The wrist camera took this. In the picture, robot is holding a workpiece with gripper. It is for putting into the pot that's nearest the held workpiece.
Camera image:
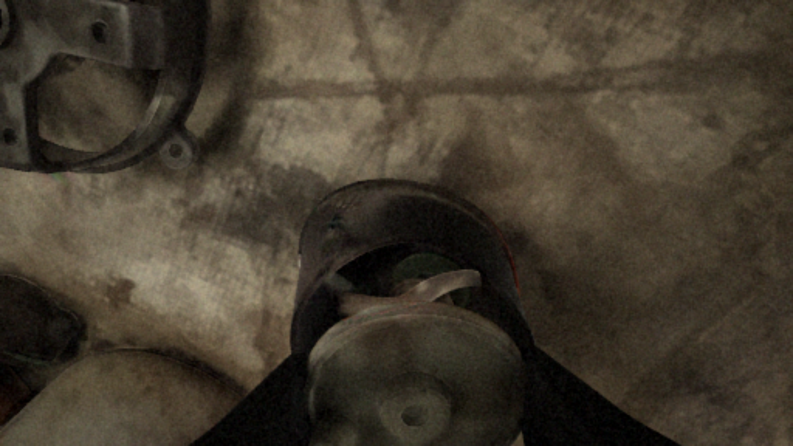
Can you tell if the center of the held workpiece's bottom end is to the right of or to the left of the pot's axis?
right

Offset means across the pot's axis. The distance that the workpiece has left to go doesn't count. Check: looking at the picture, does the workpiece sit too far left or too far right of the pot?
Too far right

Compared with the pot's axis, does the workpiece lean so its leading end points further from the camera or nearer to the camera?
further

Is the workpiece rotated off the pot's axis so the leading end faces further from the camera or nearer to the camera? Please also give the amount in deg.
6° further

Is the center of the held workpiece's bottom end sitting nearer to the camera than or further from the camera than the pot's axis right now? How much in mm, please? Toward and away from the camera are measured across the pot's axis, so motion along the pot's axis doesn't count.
24.4 mm nearer

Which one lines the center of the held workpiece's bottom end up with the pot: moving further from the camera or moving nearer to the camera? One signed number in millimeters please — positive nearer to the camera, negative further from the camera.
-24.4

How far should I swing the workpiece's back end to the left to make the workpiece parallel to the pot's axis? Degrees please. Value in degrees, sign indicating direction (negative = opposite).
13

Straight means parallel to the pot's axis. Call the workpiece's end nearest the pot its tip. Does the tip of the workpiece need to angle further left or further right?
Further right
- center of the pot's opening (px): (414, 357)
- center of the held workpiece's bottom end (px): (414, 389)
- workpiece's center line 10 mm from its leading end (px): (417, 425)
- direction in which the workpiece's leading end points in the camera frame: [-0.03, -0.41, 0.91]
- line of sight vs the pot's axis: 42°
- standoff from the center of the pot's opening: 36.3 mm
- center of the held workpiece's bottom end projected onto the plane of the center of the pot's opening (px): (439, 288)
